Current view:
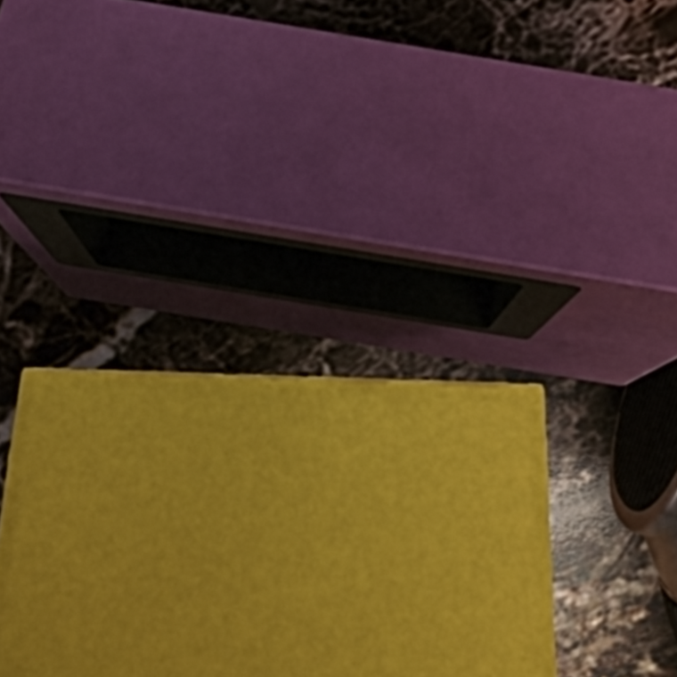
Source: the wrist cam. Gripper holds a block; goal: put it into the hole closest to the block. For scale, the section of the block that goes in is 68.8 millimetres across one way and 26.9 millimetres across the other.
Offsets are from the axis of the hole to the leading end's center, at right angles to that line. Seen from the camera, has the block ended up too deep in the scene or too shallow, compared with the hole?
Too shallow

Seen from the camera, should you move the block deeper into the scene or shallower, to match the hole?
Deeper

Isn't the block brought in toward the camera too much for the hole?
Yes

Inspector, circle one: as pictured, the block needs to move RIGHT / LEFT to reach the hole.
Left

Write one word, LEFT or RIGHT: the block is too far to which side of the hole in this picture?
RIGHT

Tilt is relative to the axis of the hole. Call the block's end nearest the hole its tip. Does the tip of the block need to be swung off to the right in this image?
Yes.
